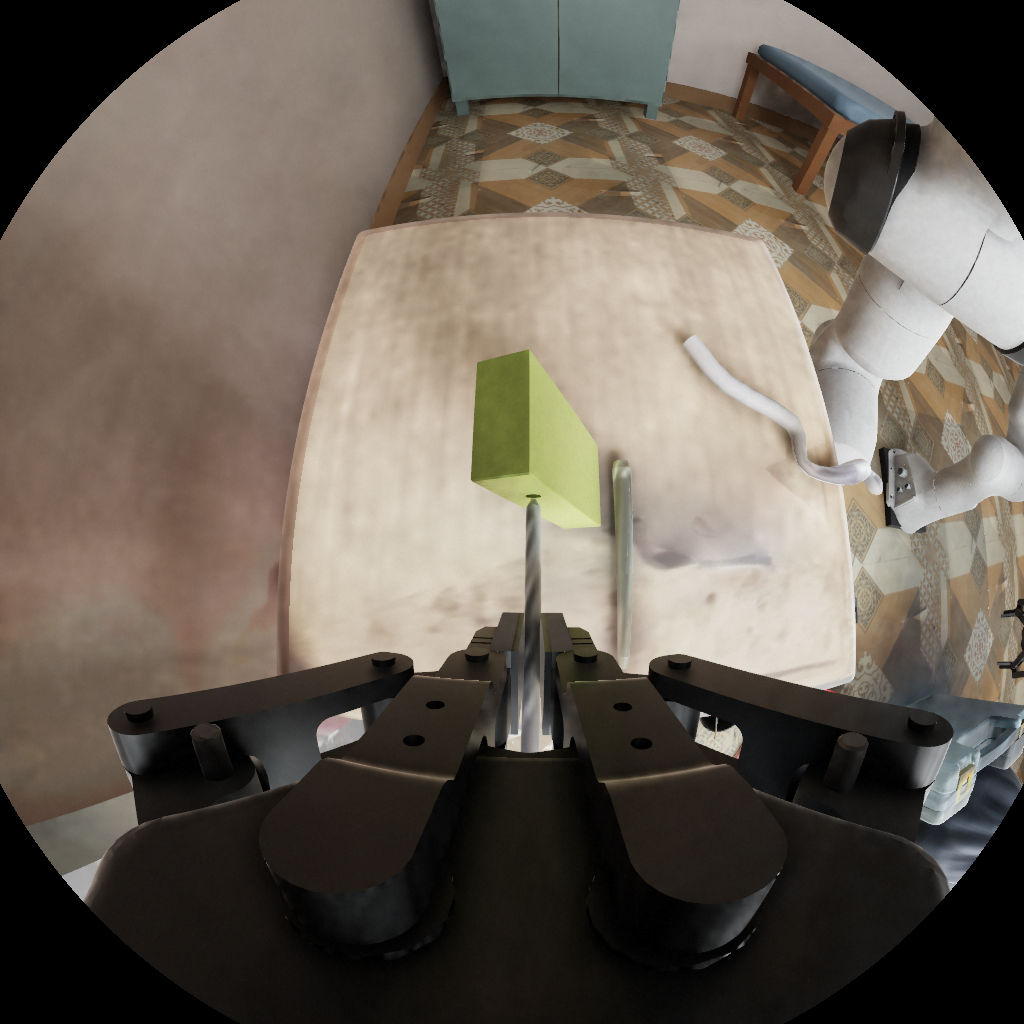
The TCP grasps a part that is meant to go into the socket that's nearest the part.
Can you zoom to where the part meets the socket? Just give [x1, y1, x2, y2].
[480, 460, 600, 580]
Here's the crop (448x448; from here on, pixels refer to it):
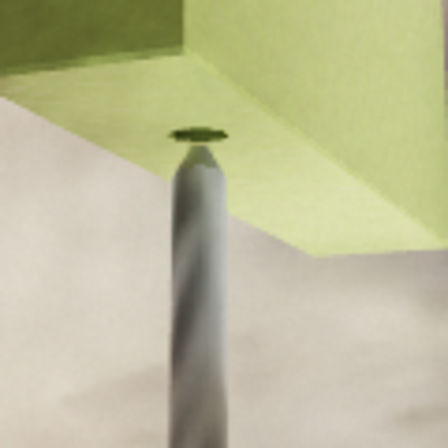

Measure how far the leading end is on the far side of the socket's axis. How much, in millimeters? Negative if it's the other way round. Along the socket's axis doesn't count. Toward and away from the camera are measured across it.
+0.2

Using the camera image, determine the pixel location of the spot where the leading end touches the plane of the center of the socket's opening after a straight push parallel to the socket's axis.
(199, 136)

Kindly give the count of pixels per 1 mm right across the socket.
10.4

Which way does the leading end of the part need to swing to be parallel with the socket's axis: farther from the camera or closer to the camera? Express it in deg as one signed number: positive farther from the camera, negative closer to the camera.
-15

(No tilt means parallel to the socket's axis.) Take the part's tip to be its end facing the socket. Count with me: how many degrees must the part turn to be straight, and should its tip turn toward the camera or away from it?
15 degrees, toward the camera.

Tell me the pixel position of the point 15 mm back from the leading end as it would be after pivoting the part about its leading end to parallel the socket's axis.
(198, 304)

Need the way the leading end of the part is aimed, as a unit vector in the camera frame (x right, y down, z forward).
[0.03, -0.90, 0.44]

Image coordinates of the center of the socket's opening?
(198, 135)

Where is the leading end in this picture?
(199, 149)
